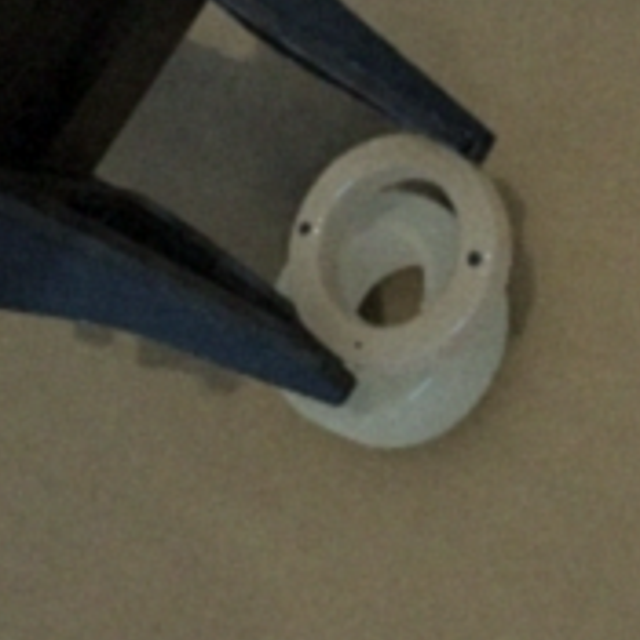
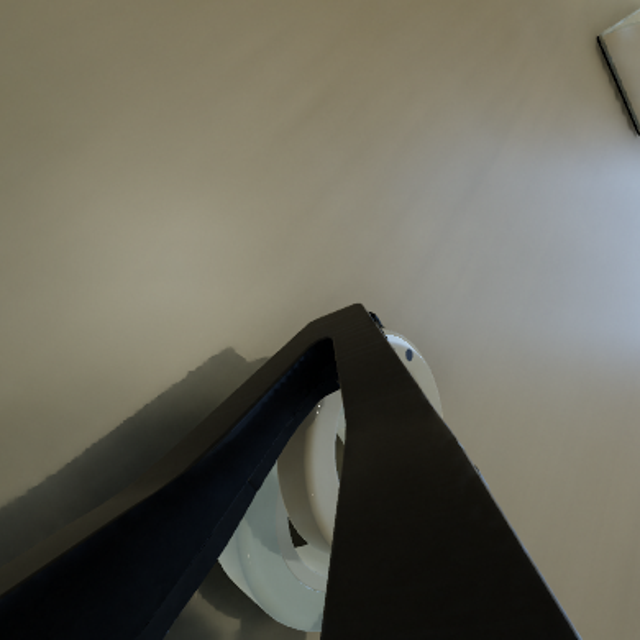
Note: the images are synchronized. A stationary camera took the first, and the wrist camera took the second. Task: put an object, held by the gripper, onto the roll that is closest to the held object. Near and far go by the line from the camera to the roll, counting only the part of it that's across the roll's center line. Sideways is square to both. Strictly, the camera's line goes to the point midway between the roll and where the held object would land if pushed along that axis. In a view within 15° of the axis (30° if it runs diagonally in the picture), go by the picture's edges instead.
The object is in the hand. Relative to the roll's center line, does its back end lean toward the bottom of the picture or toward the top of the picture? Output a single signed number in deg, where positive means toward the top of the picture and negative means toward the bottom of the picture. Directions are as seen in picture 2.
+4.2
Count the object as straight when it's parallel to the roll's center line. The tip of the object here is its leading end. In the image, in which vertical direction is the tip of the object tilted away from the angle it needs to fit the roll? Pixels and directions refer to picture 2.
Down
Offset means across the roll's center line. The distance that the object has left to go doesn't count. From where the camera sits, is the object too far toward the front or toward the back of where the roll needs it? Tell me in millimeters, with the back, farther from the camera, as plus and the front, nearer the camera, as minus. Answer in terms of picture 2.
-6.1 mm
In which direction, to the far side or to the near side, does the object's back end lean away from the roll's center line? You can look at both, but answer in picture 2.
far side
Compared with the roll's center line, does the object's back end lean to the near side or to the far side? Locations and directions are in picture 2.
far side
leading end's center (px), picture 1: (406, 253)
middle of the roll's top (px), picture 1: (360, 295)
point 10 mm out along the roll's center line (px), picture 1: (330, 273)
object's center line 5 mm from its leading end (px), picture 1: (392, 247)
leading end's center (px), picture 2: (354, 435)
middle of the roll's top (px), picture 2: (347, 498)
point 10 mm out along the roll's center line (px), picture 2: (380, 511)
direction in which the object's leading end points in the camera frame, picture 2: [-0.76, 0.16, 0.64]
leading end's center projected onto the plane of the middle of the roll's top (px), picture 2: (338, 431)
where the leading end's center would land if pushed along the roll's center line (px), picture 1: (420, 265)
